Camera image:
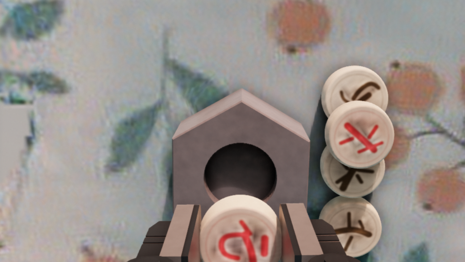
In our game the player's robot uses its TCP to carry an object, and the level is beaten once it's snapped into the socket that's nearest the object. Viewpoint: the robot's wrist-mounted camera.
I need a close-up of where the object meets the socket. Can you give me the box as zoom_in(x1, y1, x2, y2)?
zoom_in(160, 62, 360, 262)
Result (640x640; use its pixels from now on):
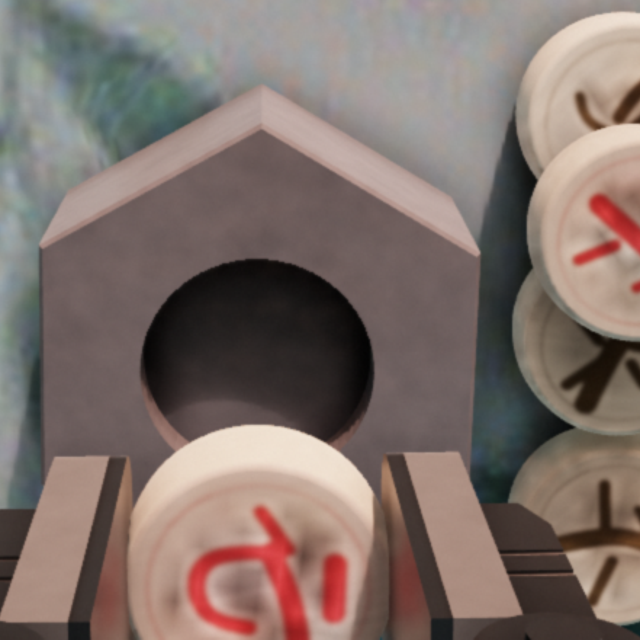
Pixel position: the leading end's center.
x=257, y=543
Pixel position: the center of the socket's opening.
x=256, y=372
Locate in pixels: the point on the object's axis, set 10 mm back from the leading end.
x=258, y=589
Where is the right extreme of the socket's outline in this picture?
x=374, y=373
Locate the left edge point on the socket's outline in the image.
x=139, y=371
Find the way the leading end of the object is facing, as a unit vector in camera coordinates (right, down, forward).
[0.01, -0.23, 0.97]
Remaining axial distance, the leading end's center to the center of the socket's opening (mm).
30.1 mm
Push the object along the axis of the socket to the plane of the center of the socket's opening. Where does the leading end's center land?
x=258, y=434
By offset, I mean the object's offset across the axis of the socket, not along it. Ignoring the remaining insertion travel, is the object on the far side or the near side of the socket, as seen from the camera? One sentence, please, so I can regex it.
It is on the far side.
